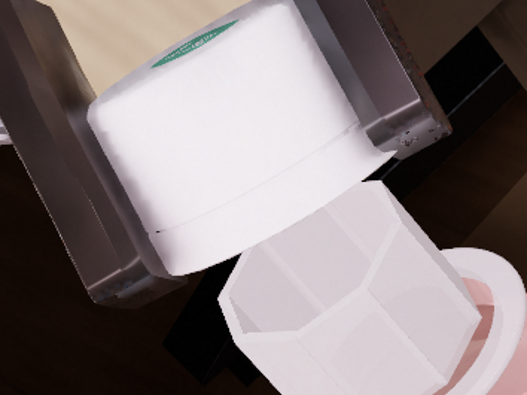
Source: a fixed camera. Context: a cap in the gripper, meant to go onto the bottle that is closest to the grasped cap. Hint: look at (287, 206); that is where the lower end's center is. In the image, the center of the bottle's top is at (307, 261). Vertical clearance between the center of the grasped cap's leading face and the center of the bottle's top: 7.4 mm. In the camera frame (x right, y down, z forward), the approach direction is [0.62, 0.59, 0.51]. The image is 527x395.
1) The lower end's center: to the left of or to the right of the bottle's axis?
Right
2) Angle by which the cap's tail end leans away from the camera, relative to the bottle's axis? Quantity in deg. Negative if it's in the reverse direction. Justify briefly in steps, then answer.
If it were straight, the cap would be seen about 58° from end-on
It's seen about 80° from end-on
Its tail end leans 80 - 58 = 22° further from the camera, so its lower end points nearer to the camera
Answer: 22
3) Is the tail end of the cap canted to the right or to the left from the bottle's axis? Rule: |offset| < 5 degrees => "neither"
Right
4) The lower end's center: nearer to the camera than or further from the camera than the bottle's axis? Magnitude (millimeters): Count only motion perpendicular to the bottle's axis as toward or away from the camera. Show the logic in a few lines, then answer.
Lower end at (287, 206), bottle at (307, 261)
Gap along the axis ≈ 7.4 mm
Pushed straight on, it lands at (322, 247)
Its miss has a component of 1.5 px further from the camera
Scale that way ≈ 4.61 px/mm
Offset = 1.5 / 4.61 = 0.3 mm
Answer: 0.3 mm further
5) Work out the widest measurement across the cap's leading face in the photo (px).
275
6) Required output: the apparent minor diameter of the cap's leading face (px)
45
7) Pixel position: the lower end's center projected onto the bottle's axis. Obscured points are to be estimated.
(272, 221)
